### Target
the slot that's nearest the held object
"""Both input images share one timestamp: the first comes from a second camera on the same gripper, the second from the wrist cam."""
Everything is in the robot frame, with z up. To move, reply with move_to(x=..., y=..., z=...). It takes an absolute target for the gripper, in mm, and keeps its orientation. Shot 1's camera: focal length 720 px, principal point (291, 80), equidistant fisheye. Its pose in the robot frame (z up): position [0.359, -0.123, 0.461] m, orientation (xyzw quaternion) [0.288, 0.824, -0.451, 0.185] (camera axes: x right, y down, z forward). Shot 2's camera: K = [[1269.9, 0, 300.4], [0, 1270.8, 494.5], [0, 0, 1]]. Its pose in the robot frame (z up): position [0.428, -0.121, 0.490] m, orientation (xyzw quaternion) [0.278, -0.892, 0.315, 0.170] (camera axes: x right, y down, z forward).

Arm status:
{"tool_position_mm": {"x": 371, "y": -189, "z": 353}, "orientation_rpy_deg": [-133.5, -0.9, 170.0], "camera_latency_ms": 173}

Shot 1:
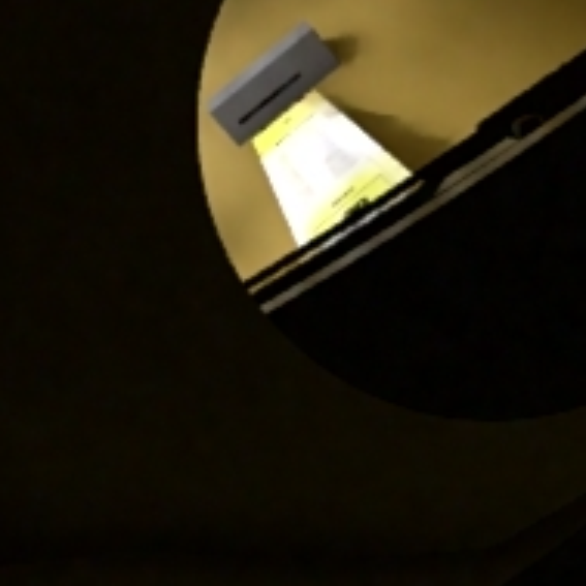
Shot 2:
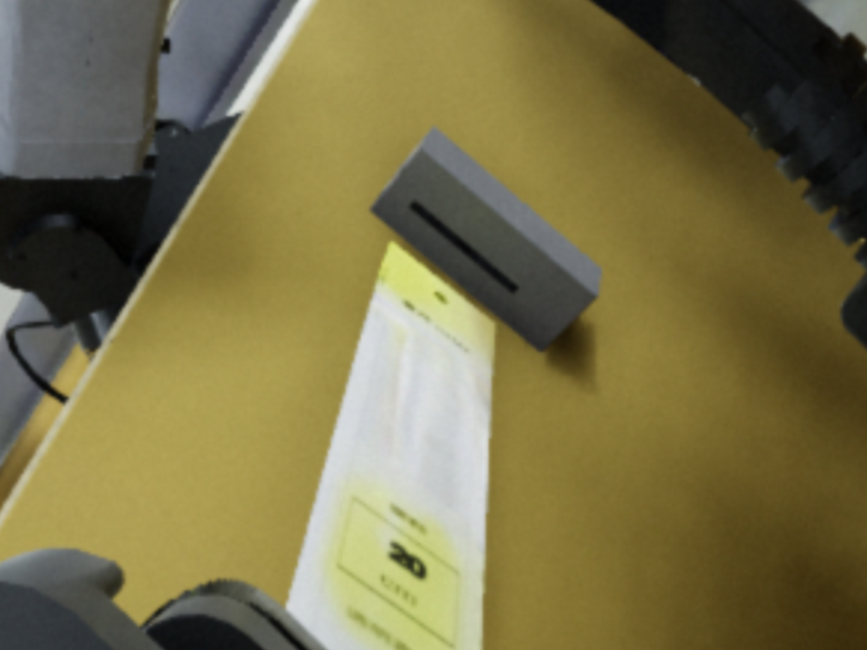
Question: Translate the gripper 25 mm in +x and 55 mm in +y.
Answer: move_to(x=396, y=-134, z=353)
